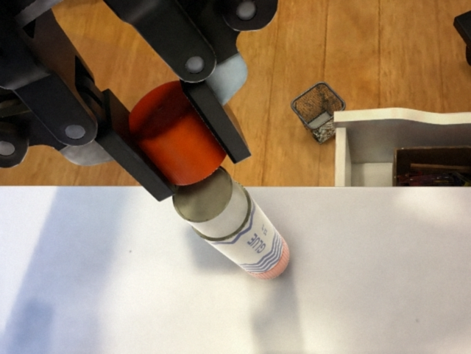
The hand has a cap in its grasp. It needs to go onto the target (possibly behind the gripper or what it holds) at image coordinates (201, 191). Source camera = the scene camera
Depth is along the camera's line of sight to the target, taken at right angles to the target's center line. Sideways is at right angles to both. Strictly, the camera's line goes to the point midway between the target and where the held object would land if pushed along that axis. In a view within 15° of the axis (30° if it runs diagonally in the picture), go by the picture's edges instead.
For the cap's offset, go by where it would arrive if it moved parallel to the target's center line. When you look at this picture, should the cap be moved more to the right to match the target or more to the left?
left
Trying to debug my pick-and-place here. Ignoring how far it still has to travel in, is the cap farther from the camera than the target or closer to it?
Farther
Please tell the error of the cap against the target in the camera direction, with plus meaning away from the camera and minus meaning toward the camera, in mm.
+9 mm
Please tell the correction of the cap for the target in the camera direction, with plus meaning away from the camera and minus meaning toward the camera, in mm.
-9 mm
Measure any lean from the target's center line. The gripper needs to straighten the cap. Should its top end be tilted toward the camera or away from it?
toward
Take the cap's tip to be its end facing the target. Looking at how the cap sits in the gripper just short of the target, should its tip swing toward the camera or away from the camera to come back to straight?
Its tip should swing 17.5° away from the camera.
